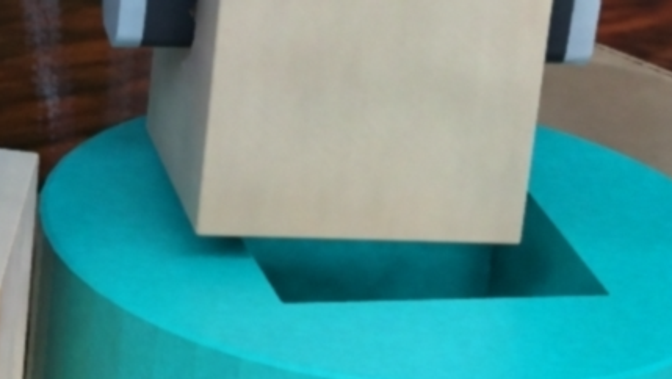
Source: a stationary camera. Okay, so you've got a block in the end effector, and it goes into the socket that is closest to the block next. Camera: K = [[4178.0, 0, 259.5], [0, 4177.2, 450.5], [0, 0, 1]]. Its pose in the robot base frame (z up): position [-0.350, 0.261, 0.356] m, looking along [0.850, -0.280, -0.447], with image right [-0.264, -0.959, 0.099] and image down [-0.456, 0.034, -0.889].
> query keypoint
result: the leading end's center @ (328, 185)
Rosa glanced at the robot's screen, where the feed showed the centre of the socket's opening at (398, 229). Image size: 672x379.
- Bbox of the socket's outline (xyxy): [195, 162, 610, 303]
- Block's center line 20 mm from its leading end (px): (339, 84)
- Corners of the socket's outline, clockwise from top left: (195, 167), (505, 162), (610, 295), (281, 303)
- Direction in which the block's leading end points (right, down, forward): [-0.10, 0.92, 0.39]
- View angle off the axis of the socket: 67°
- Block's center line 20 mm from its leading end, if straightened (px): (339, 86)
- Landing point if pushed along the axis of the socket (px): (325, 205)
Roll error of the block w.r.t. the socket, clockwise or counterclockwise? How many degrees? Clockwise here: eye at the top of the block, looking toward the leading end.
Clockwise, 5°
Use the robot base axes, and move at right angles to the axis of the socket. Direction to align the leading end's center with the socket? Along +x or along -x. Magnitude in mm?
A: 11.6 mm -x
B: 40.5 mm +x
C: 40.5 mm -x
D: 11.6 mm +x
A
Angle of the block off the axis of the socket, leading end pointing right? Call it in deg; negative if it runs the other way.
0
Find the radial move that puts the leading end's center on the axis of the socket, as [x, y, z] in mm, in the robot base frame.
[-11.6, -10.8, 0.0]
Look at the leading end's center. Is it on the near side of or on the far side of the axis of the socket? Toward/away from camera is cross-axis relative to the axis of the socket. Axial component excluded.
Far side
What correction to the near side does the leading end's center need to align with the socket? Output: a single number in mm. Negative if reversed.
7.4
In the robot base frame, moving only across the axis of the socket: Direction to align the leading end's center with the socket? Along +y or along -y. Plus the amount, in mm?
-y, 10.8 mm
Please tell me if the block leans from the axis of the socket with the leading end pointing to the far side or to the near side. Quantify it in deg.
Near side, 4°
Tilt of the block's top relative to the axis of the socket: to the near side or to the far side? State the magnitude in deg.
Far side, 4°
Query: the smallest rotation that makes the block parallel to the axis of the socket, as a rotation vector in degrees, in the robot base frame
[-1, -4, 0]
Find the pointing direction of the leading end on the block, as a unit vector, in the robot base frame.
[-0.06, 0.01, -1.00]
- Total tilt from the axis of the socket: 4°
